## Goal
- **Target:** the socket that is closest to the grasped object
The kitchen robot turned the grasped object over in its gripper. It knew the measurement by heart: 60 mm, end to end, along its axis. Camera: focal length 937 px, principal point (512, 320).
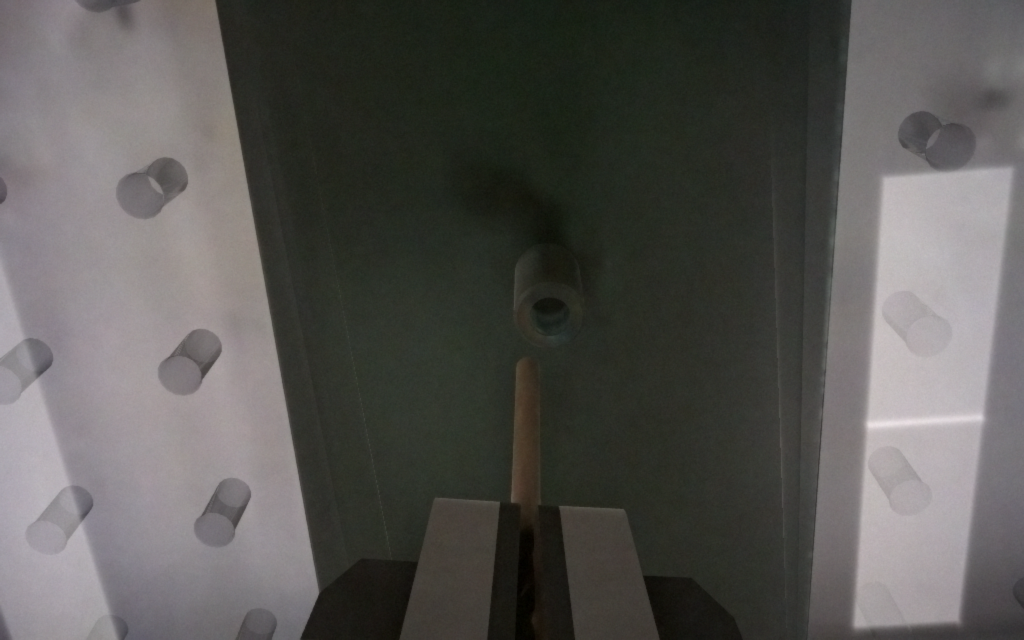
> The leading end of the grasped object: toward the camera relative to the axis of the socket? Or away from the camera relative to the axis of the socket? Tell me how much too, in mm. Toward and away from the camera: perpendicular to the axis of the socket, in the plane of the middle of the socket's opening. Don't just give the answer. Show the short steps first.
Leading end at (528, 365), socket at (549, 316)
Gap along the axis ≈ 4.3 mm
Pushed straight in, it lands at (528, 349)
Its miss has a component of 31.6 px away from the camera
Scale that way ≈ 8.3 px/mm
Offset = 31.6 / 8.3 = 3.8 mm
Answer: Away, 3.8 mm

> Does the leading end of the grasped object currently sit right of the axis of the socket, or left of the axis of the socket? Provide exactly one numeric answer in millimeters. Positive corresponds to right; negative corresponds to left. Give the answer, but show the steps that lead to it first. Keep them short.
Leading end at (528, 365), socket at (549, 316)
Gap along the axis ≈ 4.3 mm
Pushed straight in, it lands at (528, 349)
Its miss has a component of 22.9 px left
Scale that way ≈ 9.04 px/mm
Offset = 22.9 / 9.04 = 2.5 mm
Answer: -2.5

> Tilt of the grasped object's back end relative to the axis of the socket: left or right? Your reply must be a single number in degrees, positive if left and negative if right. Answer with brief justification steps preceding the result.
Leading end at (528, 365)
30 mm back along its center line: (524, 559)
If it were straight, that would be at (528, 531)
The difference has a component of 5.5 px left
At about 12.78 px/mm, that's 5.5 / 12.78 = 0.4 mm
Its back end leans asin(0.4 / 30) = 1° that way, so its leading end points right
Answer: 1

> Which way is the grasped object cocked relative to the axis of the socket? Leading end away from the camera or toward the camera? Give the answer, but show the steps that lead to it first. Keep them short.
Leading end at (528, 365)
30 mm back along its center line: (524, 559)
If it were straight, that would be at (528, 531)
The difference has a component of 28.8 px away from the camera
At about 10.63 px/mm, that's 28.8 / 10.63 = 2.7 mm
Its back end leans asin(2.7 / 30) = 5° that way, so its leading end points toward the camera
Answer: Toward

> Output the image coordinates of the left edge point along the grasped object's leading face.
(516, 366)

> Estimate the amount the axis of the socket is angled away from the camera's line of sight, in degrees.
22 deg

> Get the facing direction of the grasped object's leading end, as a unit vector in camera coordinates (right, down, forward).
[0.02, -0.47, 0.88]
